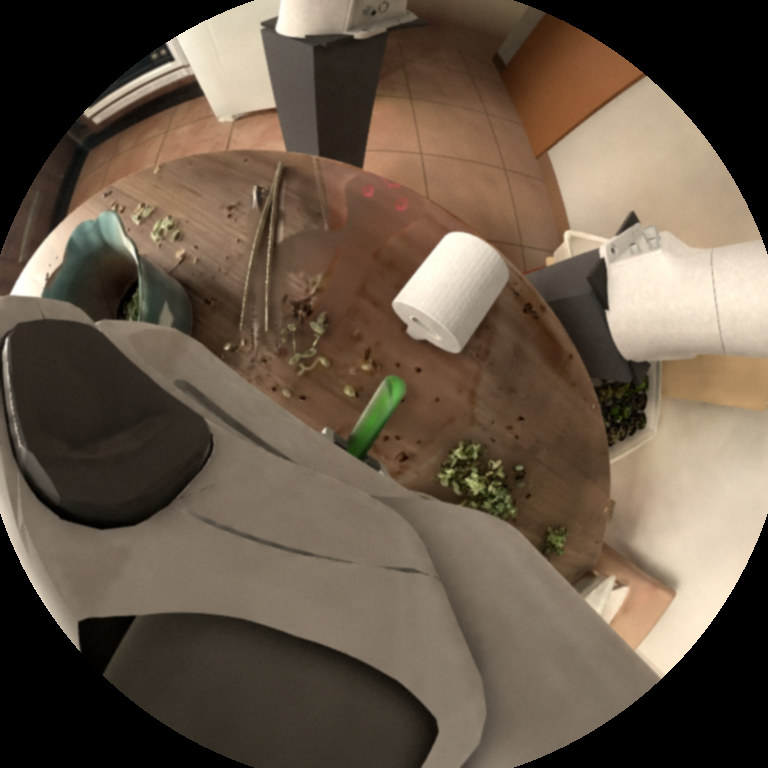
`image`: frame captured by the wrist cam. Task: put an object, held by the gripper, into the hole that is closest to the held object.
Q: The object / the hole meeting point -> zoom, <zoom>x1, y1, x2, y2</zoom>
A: <zoom>290, 280, 510, 500</zoom>
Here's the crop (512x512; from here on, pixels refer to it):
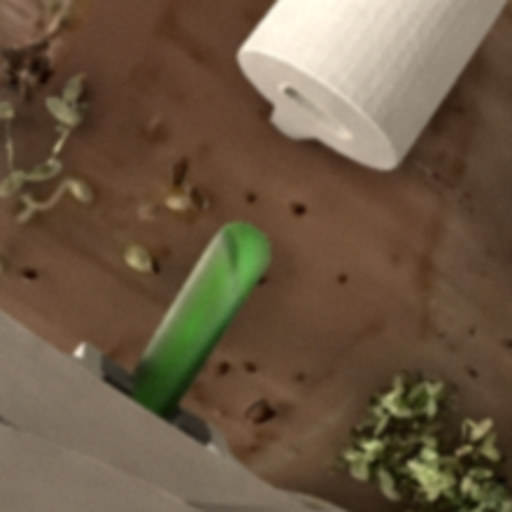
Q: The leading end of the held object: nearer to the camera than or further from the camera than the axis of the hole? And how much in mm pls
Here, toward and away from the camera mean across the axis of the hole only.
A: Hard to tell from this view: somewhere between 0.0 mm and 11.0 mm further. I'd look again from closer, or from another side.
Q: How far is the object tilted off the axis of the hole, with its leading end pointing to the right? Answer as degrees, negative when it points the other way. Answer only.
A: -3
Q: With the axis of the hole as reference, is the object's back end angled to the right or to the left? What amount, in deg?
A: 3 degrees right
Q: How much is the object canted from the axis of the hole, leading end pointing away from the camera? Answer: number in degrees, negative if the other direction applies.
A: 9
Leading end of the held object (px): (255, 229)
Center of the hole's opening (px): (315, 112)
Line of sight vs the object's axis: 79 degrees
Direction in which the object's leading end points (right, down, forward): [0.54, -0.83, 0.15]
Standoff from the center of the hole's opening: 33.9 mm
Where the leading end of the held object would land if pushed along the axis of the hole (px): (330, 124)
